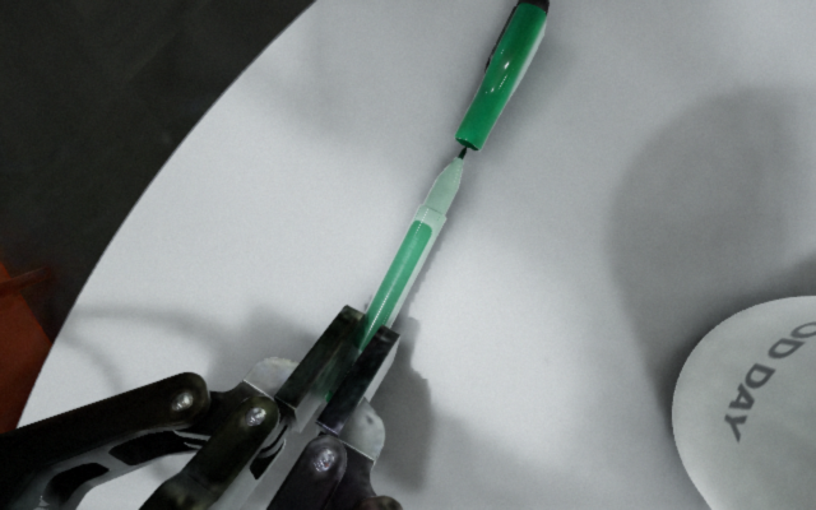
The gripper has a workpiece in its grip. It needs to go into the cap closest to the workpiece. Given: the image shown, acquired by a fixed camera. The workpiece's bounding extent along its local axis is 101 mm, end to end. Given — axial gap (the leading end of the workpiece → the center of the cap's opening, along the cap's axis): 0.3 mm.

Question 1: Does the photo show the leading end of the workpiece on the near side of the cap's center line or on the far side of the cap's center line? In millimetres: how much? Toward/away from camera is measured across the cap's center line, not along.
Can't tell exactly from this view: probably between 7.0 mm to the near side and 3.0 mm to the far side. I'd look again from closer, or from another side.
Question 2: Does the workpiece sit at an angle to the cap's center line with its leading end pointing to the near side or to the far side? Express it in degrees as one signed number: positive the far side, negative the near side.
3
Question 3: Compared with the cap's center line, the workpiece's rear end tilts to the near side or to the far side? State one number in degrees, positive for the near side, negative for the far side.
3
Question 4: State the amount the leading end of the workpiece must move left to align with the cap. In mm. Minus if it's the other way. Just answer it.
0.2
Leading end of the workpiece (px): [466, 145]
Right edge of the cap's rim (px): [478, 150]
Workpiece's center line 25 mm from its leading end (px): [433, 211]
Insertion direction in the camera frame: [0.45, -0.89, -0.12]
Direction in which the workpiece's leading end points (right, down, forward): [0.45, -0.89, -0.06]
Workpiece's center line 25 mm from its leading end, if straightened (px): [433, 211]
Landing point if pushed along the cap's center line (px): [467, 144]
